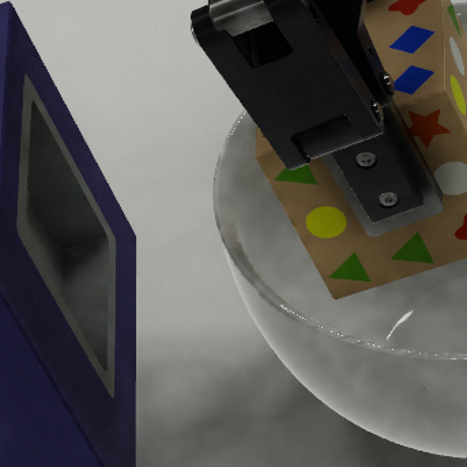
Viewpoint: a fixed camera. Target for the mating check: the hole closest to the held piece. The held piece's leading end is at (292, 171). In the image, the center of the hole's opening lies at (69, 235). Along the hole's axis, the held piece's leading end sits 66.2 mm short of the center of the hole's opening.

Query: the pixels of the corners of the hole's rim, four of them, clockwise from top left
(31, 96), (108, 237), (106, 376), (25, 233)

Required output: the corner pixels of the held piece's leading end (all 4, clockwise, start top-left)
(253, 40), (327, 182), (331, 303), (252, 157)

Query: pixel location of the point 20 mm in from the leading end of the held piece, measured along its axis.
(360, 147)

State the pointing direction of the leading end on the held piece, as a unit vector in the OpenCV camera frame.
[-0.89, 0.30, 0.33]

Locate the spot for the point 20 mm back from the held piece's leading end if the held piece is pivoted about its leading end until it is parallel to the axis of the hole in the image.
(361, 150)

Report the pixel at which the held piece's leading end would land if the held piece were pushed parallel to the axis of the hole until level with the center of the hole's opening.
(69, 237)

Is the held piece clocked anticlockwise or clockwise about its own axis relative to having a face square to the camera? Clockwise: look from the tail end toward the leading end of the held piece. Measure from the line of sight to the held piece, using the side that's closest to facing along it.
Anticlockwise

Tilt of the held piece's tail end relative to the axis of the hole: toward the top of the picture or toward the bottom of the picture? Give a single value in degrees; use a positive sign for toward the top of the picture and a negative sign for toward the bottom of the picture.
2.3

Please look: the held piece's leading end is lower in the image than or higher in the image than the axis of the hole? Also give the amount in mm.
0.4 mm lower

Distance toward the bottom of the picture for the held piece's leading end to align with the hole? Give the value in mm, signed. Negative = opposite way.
-0.4

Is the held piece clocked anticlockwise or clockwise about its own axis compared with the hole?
Clockwise

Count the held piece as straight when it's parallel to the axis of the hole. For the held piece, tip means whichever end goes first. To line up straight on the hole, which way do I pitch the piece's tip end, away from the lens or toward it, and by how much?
Toward the lens, 2.3°

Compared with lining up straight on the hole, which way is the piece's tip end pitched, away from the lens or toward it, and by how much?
Away from the lens, 2.3°
